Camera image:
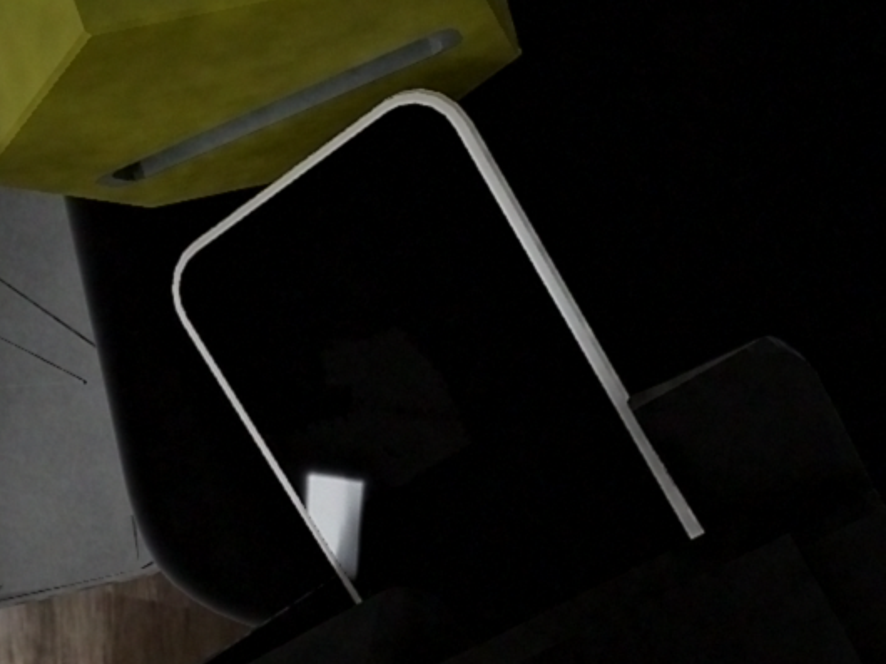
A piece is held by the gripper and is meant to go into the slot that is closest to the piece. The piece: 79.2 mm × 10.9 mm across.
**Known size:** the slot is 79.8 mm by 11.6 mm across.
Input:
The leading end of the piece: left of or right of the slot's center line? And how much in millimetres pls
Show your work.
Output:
Leading end at [289, 175], slot at [269, 114]
Gap along the axis ≈ 13.0 mm
Pushed straight in, it lands at [269, 115]
Its miss has a component of 0.3 px left
Scale that way ≈ 4.62 px/mm
Offset = 0.3 / 4.62 = 0.1 mm
Answer: left, 0.1 mm
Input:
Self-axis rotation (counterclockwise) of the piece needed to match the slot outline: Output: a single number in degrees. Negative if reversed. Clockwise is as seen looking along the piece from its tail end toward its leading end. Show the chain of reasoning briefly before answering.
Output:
Across its leading end, its midline runs from [180, 255] to [409, 86]
Matched to the slot, that would run from [182, 255] to [409, 85]
So it's rolled about 1° clockwise
Answer: 1
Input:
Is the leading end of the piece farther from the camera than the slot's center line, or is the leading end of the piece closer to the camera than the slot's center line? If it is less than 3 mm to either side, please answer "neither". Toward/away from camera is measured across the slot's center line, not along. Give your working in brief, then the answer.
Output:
Leading end at [289, 175], slot at [269, 114]
Gap along the axis ≈ 13.0 mm
Pushed straight in, it lands at [269, 115]
Its miss has a component of 0.5 px farther from the camera
Scale that way ≈ 1.51 px/mm
Offset = 0.5 / 1.51 = 0.3 mm
Answer: neither
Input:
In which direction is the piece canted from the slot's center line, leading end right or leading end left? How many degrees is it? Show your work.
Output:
Leading end at [289, 175]
50 mm back along its center line: [406, 372]
If it were straight, that would be at [360, 393]
The difference has a component of 49.6 px right
At about 4.41 px/mm, that's 49.6 / 4.41 = 11.2 mm
Its tail end leans asin(11.2 / 50) = 13° that way, so its leading end points left
Answer: left, 13°
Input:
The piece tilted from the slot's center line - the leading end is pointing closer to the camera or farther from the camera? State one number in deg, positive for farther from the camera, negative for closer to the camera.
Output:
5
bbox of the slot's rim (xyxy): [111, 38, 441, 180]
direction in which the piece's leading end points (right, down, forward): [-0.51, -0.86, -0.08]
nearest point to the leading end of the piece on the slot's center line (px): [289, 174]
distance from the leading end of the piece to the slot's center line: 0.3 mm
